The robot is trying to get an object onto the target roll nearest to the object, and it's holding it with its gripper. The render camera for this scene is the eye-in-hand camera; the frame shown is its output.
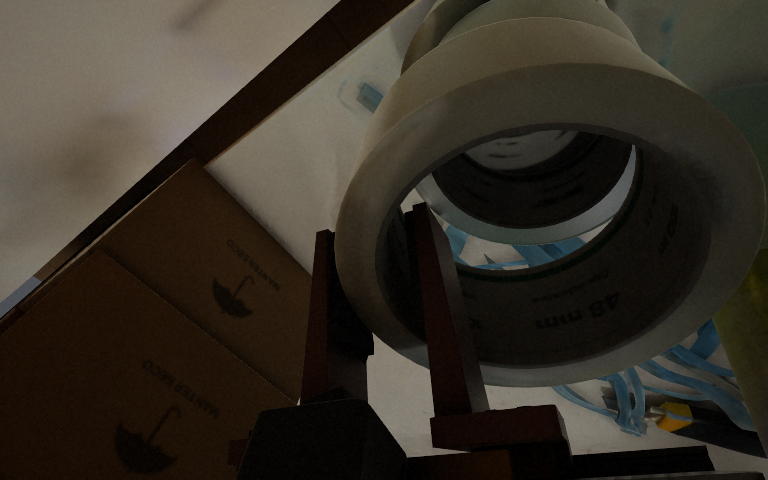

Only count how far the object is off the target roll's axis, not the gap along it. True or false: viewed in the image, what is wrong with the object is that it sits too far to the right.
False

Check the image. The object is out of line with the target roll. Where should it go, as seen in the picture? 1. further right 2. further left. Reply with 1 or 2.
1

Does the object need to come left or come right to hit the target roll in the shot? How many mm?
Right, 3.9 mm

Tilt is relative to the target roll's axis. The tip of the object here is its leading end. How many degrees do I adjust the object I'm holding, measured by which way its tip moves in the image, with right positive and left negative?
9°

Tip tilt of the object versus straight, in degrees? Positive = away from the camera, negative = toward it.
+3°

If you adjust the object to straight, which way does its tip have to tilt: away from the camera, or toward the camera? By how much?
Toward the camera, 3 degrees

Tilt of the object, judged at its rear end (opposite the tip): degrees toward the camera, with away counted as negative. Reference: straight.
3°

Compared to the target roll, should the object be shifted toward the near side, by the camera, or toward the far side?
Toward the far side, 8.2 mm.
